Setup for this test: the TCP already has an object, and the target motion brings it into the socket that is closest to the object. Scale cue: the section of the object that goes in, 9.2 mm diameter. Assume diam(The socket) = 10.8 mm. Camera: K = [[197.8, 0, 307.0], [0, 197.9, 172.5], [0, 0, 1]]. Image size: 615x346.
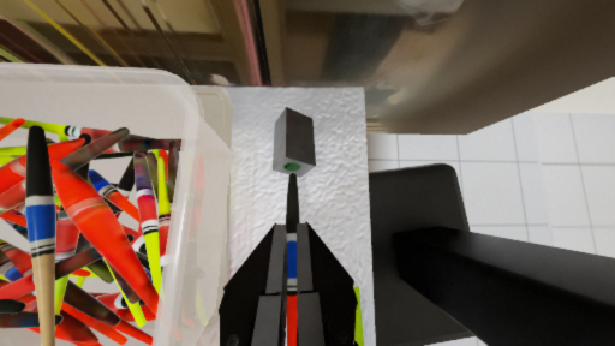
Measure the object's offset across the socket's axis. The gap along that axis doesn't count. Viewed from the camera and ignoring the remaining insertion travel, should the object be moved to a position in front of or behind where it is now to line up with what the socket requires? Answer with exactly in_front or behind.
in_front
